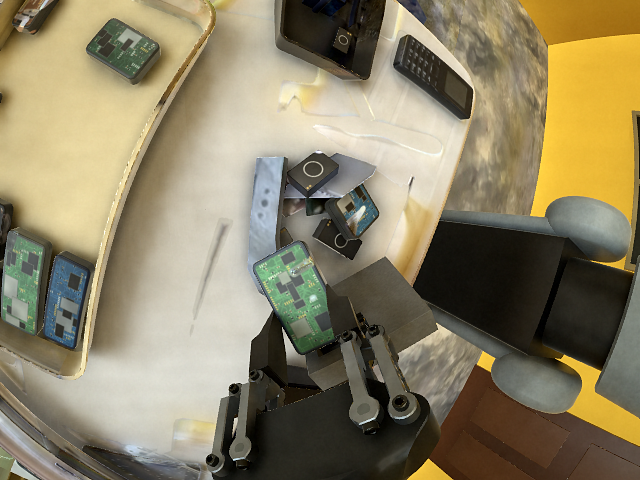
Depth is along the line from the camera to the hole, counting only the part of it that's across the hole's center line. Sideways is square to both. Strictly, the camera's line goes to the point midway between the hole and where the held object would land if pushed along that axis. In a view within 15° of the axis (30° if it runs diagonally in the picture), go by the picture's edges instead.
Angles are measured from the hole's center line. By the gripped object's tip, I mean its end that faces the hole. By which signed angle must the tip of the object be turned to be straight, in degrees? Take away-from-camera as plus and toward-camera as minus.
+26°
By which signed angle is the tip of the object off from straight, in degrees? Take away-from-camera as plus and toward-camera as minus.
-26°
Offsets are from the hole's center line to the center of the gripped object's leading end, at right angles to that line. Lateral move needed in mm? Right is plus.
12 mm
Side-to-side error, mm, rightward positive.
-12 mm
